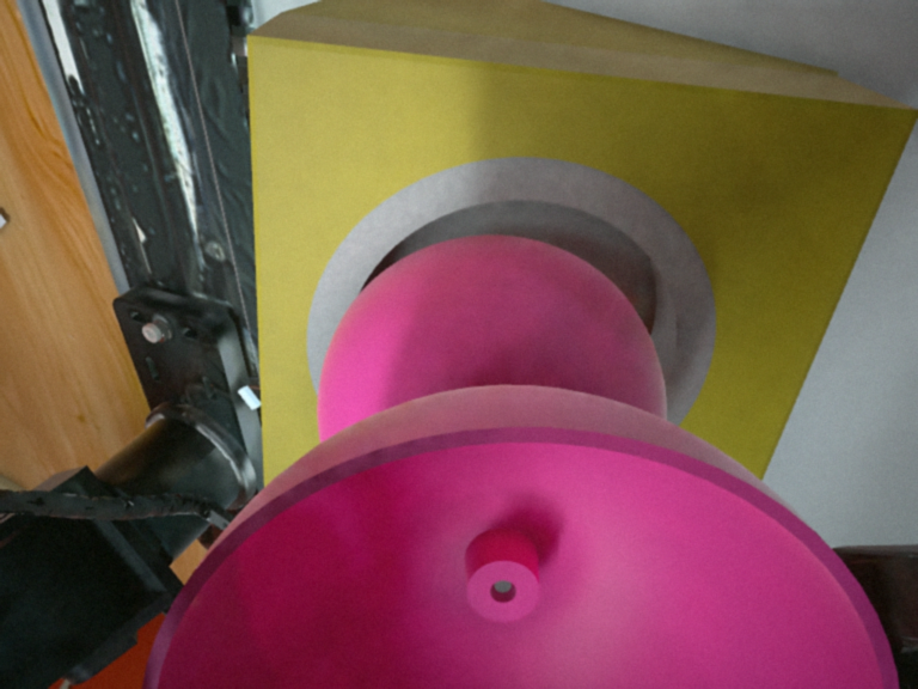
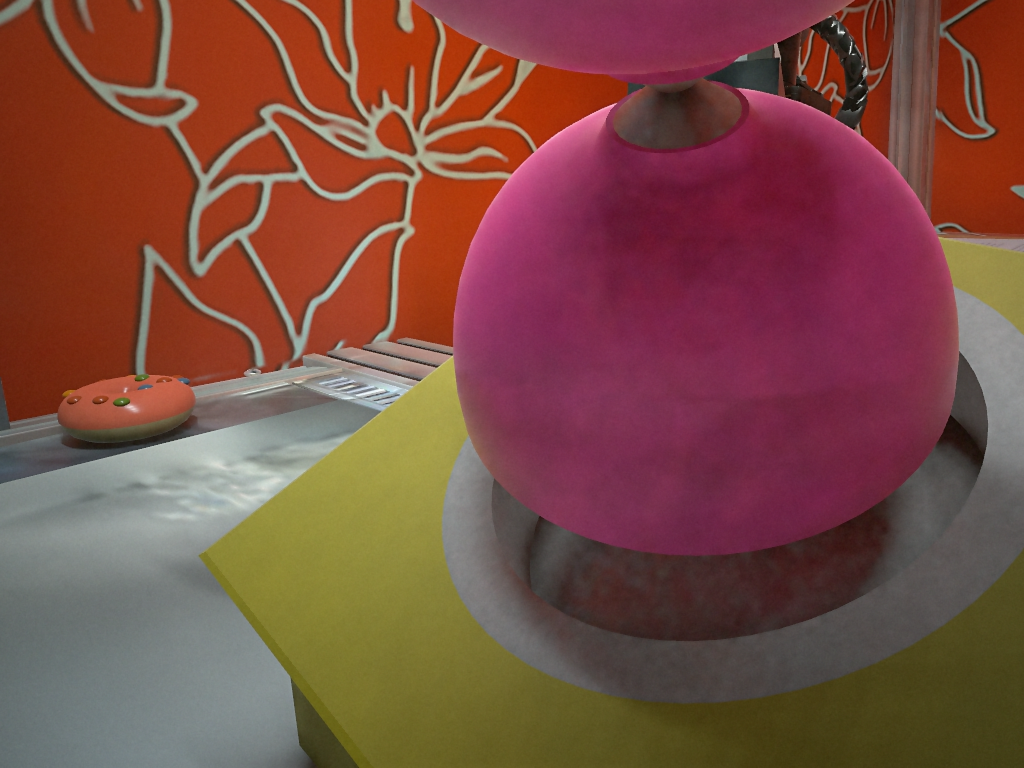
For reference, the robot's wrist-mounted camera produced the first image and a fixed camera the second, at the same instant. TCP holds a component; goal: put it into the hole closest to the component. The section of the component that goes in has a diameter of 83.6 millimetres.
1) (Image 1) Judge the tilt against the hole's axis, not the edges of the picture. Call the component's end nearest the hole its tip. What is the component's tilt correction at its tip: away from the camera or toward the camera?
The tip needs 13° toward the camera.
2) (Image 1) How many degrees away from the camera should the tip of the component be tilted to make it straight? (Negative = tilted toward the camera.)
-13°
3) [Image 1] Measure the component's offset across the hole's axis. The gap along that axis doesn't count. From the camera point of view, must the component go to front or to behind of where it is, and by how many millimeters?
To front, 4.9 mm
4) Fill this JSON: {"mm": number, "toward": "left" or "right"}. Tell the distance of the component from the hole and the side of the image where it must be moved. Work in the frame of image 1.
{"mm": 7.0, "toward": "right"}
